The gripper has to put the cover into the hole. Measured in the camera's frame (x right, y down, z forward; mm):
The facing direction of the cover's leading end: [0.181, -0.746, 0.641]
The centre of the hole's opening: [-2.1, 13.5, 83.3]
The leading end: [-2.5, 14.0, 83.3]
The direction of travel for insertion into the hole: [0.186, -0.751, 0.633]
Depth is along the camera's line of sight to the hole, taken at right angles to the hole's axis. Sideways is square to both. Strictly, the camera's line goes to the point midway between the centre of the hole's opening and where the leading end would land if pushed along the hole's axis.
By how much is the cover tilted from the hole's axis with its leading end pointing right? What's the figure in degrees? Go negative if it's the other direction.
0
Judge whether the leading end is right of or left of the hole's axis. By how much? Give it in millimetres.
Left, 0.3 mm
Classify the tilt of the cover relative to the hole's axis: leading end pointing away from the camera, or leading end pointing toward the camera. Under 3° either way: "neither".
neither
